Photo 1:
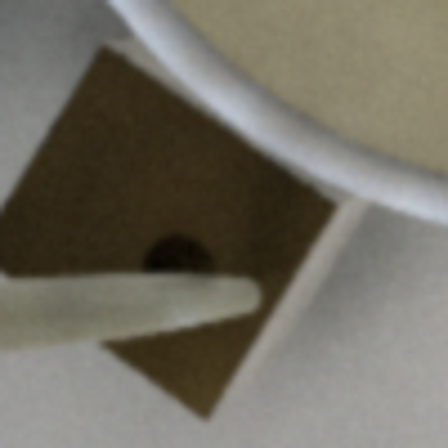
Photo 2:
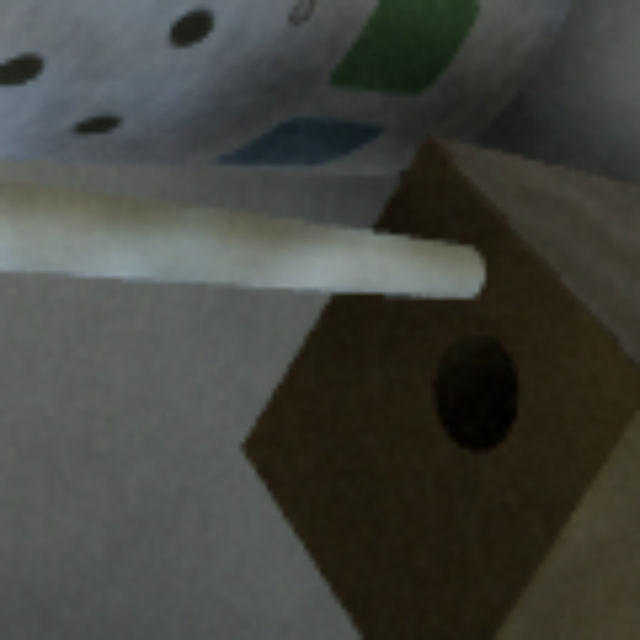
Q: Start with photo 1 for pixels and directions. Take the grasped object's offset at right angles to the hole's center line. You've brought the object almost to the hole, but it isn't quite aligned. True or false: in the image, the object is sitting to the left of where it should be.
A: False
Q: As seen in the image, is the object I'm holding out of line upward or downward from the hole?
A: downward
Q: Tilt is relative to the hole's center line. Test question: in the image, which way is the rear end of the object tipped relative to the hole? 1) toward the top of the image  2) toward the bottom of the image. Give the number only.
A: 1
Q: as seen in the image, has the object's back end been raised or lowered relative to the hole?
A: it's been raised.
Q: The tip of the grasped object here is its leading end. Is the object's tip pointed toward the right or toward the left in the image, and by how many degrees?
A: Toward the right, 3°
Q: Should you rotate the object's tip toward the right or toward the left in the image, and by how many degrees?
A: Toward the left, 3°
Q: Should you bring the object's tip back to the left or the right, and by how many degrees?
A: The left, 3°
